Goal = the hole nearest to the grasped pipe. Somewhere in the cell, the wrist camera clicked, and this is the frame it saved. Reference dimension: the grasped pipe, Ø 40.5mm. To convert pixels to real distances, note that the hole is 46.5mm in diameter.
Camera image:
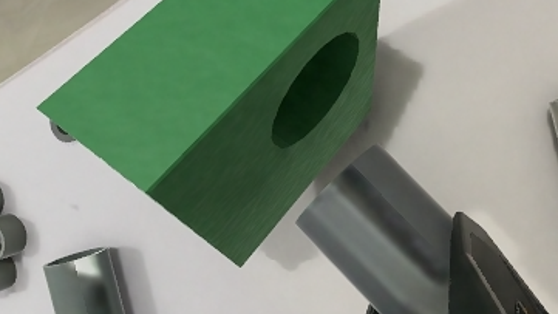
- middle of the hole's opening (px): (318, 91)
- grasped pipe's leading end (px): (338, 183)
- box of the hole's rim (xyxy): [271, 32, 359, 148]
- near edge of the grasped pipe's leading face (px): (329, 183)
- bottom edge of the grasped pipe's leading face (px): (296, 225)
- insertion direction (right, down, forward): [-0.82, -0.56, 0.15]
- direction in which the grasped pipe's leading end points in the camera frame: [-0.71, -0.70, 0.08]
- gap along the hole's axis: 21.6 mm
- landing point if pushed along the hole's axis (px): (290, 149)
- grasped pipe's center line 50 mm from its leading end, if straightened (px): (455, 267)
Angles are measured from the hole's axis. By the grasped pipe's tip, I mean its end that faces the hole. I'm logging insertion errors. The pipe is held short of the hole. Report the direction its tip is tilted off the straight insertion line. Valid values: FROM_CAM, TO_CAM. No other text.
TO_CAM
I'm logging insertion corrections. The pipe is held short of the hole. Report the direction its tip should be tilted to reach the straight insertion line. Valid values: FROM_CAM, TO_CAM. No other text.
FROM_CAM
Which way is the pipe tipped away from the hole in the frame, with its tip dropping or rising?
rising
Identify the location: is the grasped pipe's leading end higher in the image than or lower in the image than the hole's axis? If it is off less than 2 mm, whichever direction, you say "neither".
lower
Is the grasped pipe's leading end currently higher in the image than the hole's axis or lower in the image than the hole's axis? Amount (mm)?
lower, 22.1 mm
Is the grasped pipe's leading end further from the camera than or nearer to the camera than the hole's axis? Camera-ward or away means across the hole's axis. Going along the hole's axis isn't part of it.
further
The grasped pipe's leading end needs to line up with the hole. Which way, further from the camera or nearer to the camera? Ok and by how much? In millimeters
nearer, 13.0 mm
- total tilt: 11 degrees
